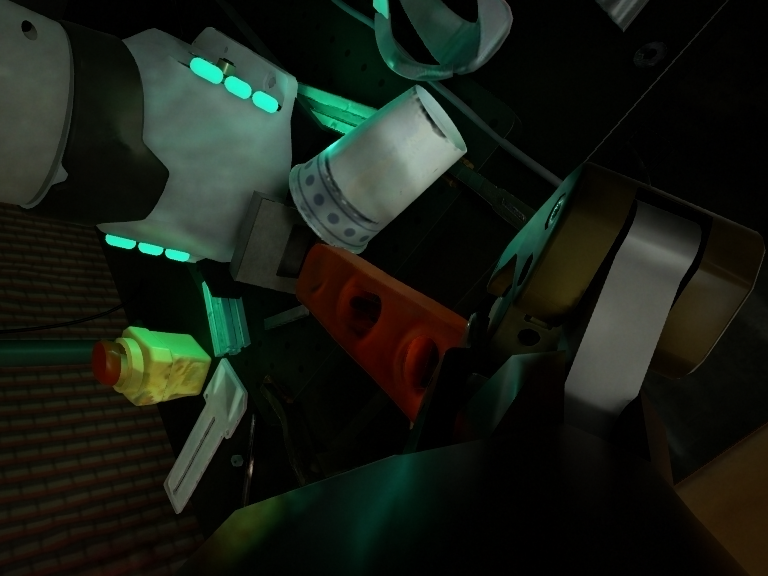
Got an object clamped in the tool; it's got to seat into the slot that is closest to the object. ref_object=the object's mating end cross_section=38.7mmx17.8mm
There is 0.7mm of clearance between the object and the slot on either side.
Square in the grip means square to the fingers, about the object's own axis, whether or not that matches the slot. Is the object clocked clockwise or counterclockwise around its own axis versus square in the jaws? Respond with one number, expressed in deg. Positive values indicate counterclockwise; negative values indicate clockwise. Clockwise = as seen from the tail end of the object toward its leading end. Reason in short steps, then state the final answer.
Across its leading end, its midline runs from (307, 288) to (322, 249)
Square in the fingers, that would run from (307, 288) to (322, 249)
So it's rolled about 0°
Answer: 0

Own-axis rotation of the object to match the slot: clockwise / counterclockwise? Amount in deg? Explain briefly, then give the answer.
Across its leading end, its midline runs from (307, 288) to (322, 249)
Matched to the slot, that would run from (307, 288) to (321, 249)
So it's rolled about 2° clockwise
Answer: counterclockwise, 2 degrees

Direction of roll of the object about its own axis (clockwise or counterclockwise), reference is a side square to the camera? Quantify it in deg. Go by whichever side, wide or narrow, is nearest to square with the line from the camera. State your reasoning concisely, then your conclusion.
Across its leading end, its midline runs from (307, 288) to (322, 249)
Square to the camera, that would run from (301, 285) to (327, 252)
So it's rolled about 20° counterclockwise
Answer: counterclockwise, 20 degrees

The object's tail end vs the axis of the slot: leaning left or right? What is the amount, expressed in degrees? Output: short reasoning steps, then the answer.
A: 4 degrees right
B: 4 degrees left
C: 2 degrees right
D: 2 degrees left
Leading end at (314, 269)
50 mm back along its center line: (349, 296)
If it were straight, that would be at (343, 298)
The difference has a component of 6.2 px right
At about 1.77 px/mm, that's 6.2 / 1.77 = 3.5 mm
Its tail end leans asin(3.5 / 50) = 4° that way, so its leading end points left
Answer: A

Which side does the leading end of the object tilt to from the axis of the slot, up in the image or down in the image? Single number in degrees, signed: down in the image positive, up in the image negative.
0

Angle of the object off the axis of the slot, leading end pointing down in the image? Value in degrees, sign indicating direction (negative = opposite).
0

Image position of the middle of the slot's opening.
(297, 252)

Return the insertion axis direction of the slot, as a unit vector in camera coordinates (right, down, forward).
[-0.43, -0.34, 0.83]

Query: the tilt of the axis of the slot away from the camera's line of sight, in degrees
23 degrees

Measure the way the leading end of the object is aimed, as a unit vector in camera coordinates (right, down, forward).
[-0.49, -0.33, 0.80]

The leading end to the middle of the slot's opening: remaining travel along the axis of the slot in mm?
37.6 mm

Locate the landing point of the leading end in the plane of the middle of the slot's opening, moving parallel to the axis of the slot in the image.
(297, 252)
